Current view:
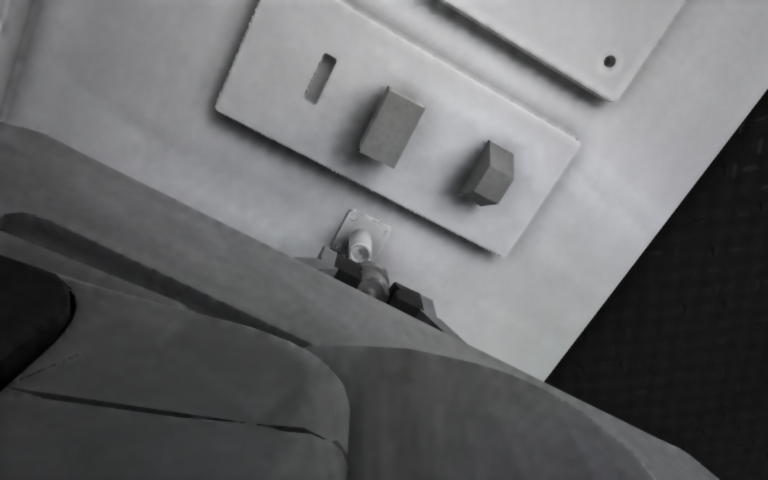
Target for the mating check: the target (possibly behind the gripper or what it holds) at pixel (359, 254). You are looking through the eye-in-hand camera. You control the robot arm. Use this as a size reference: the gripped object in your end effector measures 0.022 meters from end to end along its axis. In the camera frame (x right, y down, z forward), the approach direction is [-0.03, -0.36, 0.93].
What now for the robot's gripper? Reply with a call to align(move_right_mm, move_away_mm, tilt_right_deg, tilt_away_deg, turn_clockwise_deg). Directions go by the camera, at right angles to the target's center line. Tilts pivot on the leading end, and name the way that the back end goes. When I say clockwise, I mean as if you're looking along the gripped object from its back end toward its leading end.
align(-3.3, -9.6, 0, 5, 0)

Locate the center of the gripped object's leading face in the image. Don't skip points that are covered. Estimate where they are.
(368, 280)

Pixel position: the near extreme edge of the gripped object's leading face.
(369, 261)

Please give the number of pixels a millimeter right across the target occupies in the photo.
2.8

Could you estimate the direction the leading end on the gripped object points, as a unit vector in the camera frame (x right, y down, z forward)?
[-0.02, -0.27, 0.96]

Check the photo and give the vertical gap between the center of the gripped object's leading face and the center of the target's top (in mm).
1.4 mm

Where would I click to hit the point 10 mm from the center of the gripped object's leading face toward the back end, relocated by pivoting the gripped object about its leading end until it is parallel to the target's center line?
(369, 293)

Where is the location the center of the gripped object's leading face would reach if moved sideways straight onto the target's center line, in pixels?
(359, 256)

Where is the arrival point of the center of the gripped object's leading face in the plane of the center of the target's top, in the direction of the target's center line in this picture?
(368, 279)
